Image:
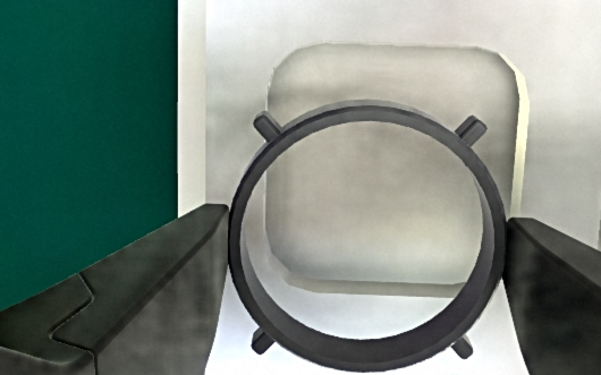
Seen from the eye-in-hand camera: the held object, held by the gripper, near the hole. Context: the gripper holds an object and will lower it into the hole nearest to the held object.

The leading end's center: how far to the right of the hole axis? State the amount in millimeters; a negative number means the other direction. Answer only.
-8
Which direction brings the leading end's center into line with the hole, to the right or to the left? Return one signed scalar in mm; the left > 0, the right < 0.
-8
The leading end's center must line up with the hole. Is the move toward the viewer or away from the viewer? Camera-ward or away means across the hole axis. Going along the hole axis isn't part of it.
Toward
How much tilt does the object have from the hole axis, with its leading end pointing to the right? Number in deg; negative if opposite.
-0.2
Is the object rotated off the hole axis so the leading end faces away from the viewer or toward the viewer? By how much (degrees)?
0.3° away
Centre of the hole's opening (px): [393, 173]
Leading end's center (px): [363, 228]
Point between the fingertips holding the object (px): [357, 241]
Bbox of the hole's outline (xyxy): [259, 37, 535, 301]
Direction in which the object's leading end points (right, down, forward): [0.00, -0.14, 0.99]
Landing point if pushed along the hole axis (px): [357, 195]
